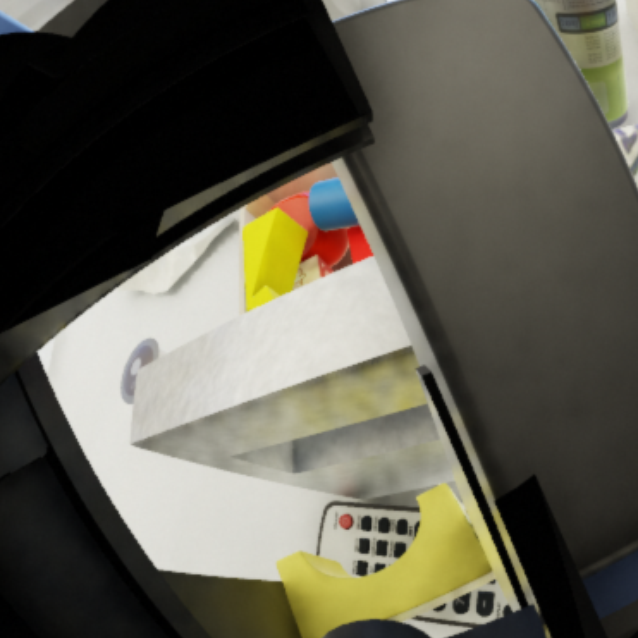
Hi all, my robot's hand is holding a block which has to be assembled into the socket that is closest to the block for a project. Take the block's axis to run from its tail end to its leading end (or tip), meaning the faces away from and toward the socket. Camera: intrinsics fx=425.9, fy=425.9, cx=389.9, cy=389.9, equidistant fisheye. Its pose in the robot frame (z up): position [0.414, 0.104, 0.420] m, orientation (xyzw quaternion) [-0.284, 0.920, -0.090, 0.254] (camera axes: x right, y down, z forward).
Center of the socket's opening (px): (346, 446)
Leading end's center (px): (372, 532)
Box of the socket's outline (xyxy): [228, 401, 465, 474]
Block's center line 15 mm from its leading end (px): (389, 574)
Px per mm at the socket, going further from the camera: 1.0
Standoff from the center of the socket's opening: 23 mm
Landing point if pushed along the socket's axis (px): (364, 464)
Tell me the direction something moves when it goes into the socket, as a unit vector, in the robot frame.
[0.73, -0.69, 0.00]
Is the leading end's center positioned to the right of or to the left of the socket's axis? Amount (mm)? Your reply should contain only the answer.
5 mm right
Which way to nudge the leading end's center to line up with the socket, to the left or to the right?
Left
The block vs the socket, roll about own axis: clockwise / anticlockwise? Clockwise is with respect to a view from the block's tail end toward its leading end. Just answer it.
Clockwise
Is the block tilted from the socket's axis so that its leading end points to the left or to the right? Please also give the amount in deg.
14° left
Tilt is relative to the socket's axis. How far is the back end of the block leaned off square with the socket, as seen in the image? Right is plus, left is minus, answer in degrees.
14°
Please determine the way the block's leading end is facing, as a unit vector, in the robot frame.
[0.90, -0.42, -0.09]
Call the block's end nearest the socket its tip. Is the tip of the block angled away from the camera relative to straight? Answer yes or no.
yes
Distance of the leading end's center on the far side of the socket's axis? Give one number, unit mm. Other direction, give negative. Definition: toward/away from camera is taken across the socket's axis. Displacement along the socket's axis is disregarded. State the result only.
24
